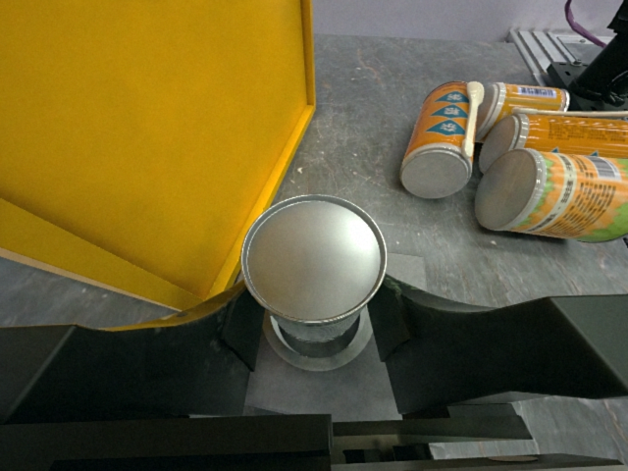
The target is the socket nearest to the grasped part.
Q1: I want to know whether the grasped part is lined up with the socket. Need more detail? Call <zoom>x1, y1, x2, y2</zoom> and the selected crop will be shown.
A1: <zoom>230, 200, 430, 400</zoom>
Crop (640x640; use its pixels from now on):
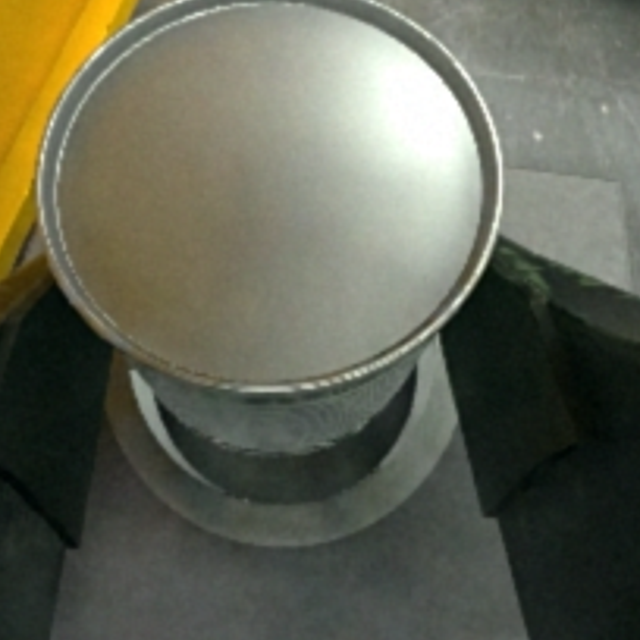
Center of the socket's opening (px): [281, 328]
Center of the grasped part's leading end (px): [275, 292]
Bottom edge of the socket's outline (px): [282, 505]
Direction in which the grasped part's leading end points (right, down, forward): [0.02, 0.55, 0.83]
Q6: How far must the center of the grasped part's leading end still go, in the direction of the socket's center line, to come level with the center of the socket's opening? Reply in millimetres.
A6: Hard to tell from nearly end-on: about 0 to 17 mm. A look from the side would settle it.
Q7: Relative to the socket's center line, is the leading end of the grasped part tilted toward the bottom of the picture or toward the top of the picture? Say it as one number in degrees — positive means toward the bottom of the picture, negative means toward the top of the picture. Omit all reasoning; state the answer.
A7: 2
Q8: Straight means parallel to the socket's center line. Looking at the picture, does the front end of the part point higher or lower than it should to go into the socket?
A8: lower
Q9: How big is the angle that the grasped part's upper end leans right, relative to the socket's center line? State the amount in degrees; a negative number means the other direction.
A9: 1
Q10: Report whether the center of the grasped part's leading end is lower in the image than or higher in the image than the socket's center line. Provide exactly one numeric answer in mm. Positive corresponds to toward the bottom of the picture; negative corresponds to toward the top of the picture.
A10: -6
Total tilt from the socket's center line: 3 degrees
